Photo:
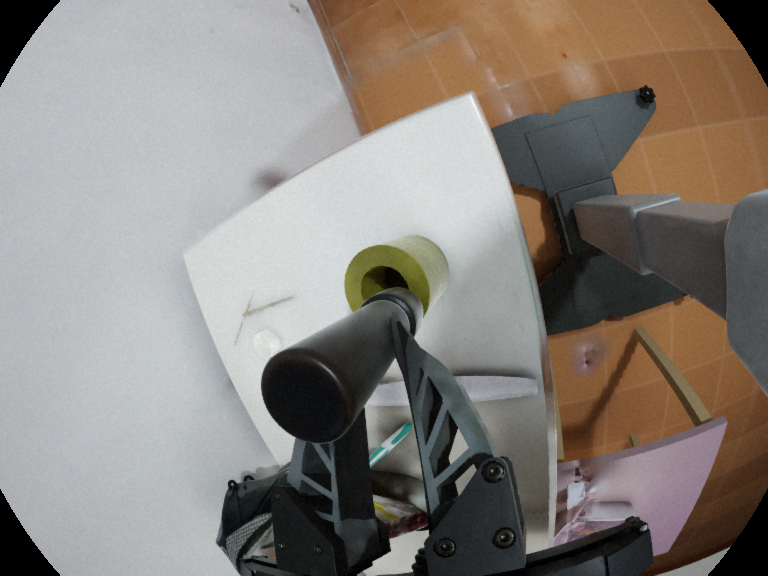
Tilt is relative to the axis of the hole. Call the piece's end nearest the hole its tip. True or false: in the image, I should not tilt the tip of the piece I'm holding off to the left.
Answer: True

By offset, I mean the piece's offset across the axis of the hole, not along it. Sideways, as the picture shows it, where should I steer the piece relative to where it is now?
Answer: Further left

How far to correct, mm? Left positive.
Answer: 11.9 mm

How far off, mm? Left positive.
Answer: -11.9 mm

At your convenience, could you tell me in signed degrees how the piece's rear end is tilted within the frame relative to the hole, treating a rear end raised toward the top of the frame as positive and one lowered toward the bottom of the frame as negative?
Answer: +10°

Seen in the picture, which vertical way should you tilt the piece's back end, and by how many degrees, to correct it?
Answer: Down, 10°

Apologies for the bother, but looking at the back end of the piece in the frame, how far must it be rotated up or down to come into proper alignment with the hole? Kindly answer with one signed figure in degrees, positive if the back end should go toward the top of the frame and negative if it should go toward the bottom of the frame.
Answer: -10°

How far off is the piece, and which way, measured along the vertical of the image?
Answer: 10.0 mm toward the bottom

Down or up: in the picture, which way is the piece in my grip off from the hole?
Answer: down
